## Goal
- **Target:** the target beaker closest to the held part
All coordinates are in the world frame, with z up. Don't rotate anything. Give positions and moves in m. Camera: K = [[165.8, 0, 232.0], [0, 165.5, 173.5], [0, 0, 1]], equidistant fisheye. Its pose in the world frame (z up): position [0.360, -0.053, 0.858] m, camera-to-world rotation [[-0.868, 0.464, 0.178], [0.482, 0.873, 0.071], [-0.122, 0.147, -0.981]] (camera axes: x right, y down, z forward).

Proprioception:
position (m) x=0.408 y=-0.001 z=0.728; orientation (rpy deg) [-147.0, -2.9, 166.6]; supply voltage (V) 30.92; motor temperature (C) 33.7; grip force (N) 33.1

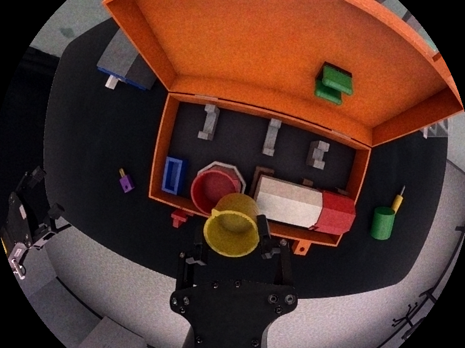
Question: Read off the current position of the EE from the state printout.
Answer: x=0.408 y=-0.001 z=0.728
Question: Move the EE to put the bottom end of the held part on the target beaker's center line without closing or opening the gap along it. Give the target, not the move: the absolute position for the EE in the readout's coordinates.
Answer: x=0.425 y=-0.030 z=0.728
